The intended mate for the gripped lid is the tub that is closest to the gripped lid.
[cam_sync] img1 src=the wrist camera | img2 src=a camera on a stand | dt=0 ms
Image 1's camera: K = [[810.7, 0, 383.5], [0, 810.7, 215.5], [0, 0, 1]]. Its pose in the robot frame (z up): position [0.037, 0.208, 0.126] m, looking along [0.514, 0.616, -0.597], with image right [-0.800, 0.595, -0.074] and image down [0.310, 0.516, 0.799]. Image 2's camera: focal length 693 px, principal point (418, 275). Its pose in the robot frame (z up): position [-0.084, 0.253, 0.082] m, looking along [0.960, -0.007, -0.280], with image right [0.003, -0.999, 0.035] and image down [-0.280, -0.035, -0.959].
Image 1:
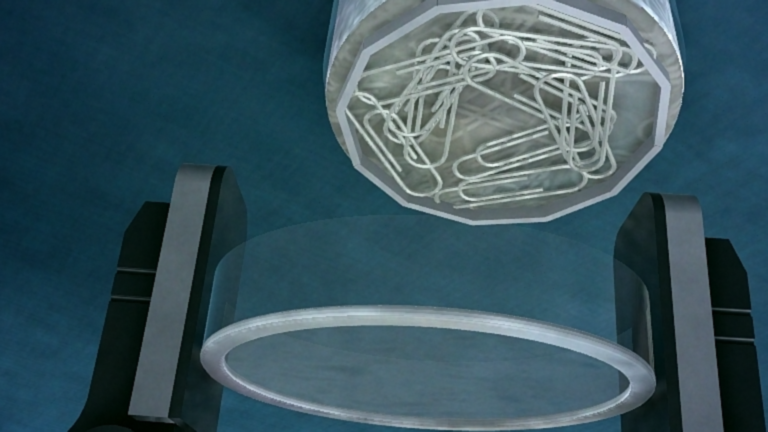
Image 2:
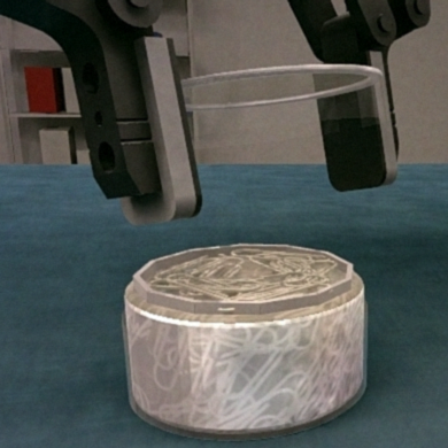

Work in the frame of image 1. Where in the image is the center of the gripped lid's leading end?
(427, 305)
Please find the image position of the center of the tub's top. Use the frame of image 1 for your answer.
(499, 129)
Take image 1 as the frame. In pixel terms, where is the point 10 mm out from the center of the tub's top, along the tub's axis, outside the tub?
(500, 175)
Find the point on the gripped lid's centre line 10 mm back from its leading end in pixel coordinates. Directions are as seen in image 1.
(424, 373)
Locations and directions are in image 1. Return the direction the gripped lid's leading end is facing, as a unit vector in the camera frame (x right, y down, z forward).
[0.07, -0.90, 0.42]
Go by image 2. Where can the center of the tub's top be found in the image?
(248, 269)
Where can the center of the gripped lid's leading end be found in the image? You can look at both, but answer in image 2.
(269, 135)
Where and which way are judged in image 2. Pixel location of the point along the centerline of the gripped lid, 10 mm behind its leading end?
(263, 95)
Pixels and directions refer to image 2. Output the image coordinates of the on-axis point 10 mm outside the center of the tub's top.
(246, 231)
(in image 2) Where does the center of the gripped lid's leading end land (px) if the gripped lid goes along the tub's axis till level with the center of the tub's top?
(272, 259)
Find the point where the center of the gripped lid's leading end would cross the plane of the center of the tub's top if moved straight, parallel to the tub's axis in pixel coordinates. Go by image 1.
(435, 135)
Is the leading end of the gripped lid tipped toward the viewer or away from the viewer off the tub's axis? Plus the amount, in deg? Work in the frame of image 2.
Toward, 9°
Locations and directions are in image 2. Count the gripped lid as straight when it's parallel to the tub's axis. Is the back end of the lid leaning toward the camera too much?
No
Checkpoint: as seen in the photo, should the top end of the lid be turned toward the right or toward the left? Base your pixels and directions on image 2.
right
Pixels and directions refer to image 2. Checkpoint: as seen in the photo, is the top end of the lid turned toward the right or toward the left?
left
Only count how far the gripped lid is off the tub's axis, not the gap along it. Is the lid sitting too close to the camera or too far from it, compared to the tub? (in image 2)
Too far
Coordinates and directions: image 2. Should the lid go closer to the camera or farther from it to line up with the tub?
Closer
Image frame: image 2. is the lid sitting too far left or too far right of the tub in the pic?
too far right
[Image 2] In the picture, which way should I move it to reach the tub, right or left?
left
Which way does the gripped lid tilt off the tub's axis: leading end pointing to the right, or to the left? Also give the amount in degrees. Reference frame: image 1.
Right, 1°
